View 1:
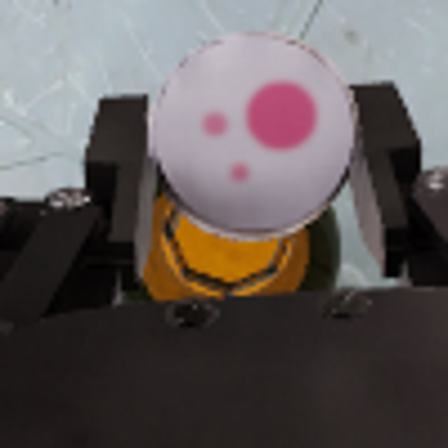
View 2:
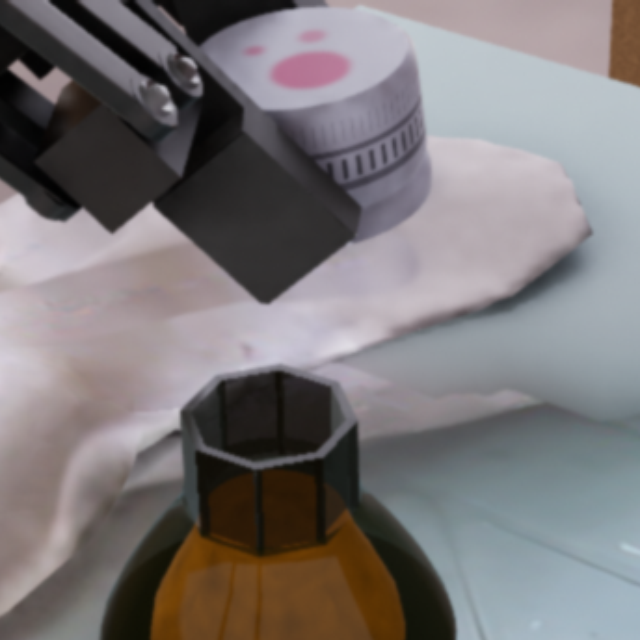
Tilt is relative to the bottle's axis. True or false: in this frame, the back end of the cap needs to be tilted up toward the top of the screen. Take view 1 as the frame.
True
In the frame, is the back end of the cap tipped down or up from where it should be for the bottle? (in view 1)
down
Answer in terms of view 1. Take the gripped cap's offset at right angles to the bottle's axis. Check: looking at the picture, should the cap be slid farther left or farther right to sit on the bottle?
Farther left
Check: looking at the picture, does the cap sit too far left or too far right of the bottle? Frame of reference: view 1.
Too far right
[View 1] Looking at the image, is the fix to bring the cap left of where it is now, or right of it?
The fix is to bring it left.
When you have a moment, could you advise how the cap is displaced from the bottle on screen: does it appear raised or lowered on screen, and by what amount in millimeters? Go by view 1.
Raised, 7 mm
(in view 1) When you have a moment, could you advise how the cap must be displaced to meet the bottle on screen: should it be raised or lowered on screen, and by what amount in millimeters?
Lowered, 7 mm
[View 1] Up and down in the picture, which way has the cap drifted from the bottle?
Up
